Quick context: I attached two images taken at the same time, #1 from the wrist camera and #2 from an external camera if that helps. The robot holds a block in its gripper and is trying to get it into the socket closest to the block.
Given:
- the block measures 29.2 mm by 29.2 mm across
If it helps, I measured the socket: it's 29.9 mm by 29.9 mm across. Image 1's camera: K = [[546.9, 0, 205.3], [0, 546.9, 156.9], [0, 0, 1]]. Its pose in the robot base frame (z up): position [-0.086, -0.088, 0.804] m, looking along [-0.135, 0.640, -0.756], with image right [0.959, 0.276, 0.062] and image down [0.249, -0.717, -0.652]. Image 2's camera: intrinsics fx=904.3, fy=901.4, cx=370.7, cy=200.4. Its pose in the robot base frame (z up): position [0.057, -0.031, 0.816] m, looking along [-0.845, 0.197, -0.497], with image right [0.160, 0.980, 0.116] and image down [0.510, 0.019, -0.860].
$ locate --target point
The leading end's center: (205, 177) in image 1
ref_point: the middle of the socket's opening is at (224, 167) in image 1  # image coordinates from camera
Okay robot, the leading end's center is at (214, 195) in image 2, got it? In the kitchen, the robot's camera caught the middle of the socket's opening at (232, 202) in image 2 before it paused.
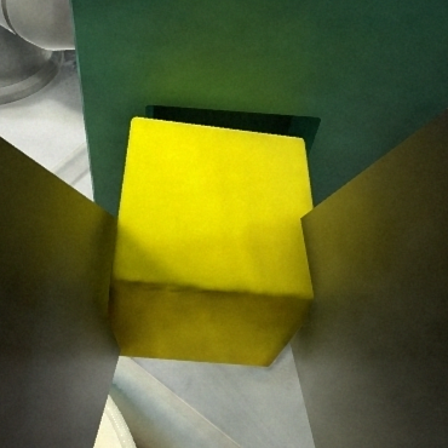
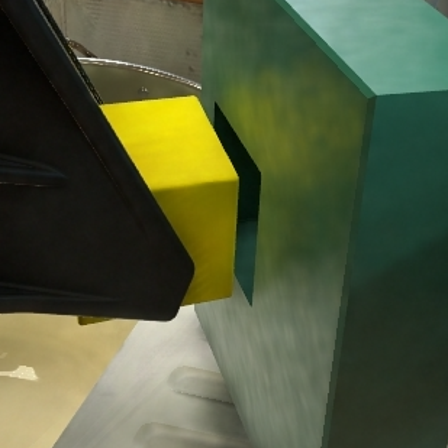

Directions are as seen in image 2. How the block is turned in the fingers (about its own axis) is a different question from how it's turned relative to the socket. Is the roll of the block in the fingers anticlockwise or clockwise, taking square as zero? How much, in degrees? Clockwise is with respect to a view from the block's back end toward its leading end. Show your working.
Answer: Across its leading end, its midline runs from (212, 251) to (217, 133)
Square in the fingers, that would run from (216, 258) to (213, 127)
So it's rolled about 10° clockwise
So: Clockwise, 10 degrees
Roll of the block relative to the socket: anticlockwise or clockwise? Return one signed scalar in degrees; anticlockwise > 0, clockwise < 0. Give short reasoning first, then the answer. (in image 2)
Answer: Across its leading end, its midline runs from (212, 251) to (217, 133)
Matched to the socket, that would run from (214, 255) to (215, 129)
So it's rolled about 5° clockwise
So: -5
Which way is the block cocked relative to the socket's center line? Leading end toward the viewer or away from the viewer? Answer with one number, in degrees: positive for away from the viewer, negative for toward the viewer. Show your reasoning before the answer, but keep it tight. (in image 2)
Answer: If it were straight, the block would be seen about 76° from end-on
It's seen about 76° from end-on
Its back end leans 76 - 76 = 0°
So: 0
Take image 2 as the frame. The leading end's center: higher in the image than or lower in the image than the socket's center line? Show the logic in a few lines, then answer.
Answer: Leading end at (214, 195), socket at (232, 202)
Gap along the axis ≈ 2.6 mm
Pushed straight in, it lands at (227, 193)
Its miss has a component of 8.9 px toward the top of the picture
Scale that way ≈ 5.07 px/mm
Offset = 8.9 / 5.07 = 1.8 mm
So: Higher
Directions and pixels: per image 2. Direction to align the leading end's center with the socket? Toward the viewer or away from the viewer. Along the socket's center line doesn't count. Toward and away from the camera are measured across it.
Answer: Toward
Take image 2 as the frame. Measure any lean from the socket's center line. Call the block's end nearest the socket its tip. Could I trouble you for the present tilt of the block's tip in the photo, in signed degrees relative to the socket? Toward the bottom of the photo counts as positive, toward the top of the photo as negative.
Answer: -2°
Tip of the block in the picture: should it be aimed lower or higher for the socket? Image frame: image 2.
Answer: lower
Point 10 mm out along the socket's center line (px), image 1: (224, 210)
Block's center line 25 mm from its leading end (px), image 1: (203, 304)
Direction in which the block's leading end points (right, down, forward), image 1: [0.01, -0.78, 0.63]
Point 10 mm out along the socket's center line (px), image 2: (182, 208)
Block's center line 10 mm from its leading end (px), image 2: (164, 202)
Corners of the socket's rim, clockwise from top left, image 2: (214, 100), (261, 173), (251, 308), (209, 225)
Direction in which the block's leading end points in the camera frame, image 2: [0.91, -0.14, 0.40]
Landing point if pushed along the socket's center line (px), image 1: (205, 167)
